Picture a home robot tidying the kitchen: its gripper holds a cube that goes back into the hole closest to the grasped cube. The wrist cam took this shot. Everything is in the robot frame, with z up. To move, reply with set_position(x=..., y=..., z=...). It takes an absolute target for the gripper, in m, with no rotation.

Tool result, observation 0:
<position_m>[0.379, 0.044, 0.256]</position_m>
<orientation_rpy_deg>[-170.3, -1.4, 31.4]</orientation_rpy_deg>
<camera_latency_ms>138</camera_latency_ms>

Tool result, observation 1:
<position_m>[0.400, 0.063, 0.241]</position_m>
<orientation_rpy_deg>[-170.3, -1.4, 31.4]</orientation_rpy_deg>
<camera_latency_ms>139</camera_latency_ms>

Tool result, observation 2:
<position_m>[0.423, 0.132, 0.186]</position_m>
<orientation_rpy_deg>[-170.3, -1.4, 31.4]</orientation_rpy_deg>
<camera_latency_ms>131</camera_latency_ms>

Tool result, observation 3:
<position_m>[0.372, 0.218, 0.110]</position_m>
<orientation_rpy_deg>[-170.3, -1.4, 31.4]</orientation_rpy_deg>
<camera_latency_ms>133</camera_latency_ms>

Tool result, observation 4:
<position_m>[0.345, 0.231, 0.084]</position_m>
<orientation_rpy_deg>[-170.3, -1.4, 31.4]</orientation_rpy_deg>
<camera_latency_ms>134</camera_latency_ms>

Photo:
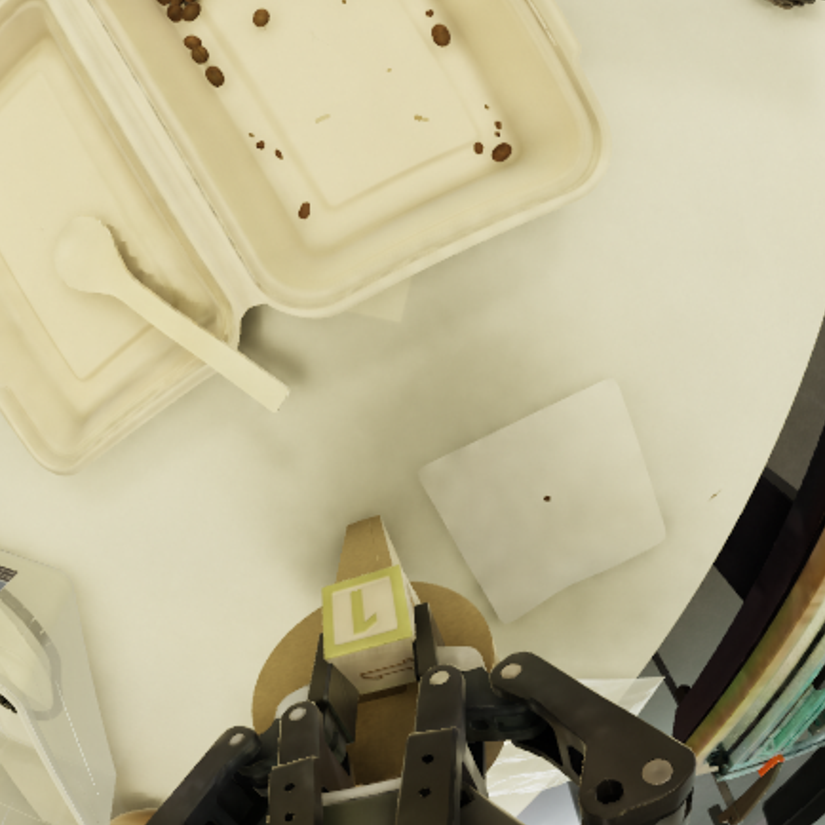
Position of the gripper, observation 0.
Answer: [0.379, 0.044, 0.256]

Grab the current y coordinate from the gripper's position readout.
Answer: 0.231 m

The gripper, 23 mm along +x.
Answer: set_position(x=0.368, y=0.231, z=0.084)

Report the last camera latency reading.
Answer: 134 ms
